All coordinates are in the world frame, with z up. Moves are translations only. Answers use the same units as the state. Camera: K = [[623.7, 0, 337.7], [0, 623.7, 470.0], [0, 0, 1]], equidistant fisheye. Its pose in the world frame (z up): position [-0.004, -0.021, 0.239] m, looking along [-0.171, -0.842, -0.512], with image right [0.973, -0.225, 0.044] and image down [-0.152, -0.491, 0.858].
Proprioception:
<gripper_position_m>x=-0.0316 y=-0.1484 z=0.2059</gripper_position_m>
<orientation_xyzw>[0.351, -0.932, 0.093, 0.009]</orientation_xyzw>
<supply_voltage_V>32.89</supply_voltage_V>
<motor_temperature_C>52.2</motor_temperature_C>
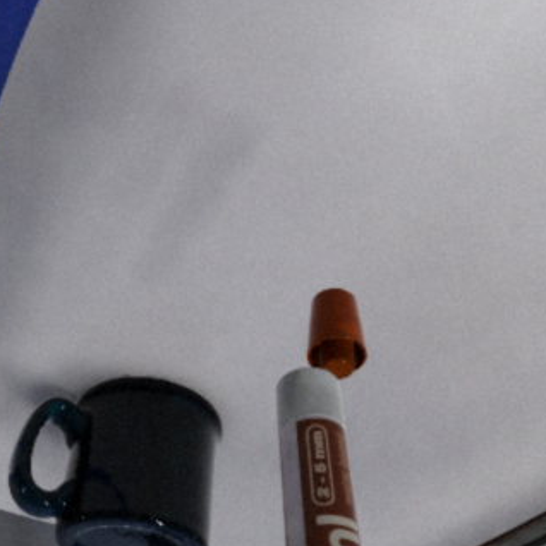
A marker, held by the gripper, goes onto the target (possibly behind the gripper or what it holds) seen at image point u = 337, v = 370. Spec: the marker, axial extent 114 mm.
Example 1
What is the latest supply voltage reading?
32.89 V
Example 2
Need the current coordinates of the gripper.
x=-0.0316 y=-0.1484 z=0.2059
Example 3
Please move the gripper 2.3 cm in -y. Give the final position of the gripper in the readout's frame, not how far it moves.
x=-0.0316 y=-0.1714 z=0.2059
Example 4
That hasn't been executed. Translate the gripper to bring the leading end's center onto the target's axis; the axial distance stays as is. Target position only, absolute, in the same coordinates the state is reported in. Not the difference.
x=-0.0249 y=-0.1582 z=0.2059
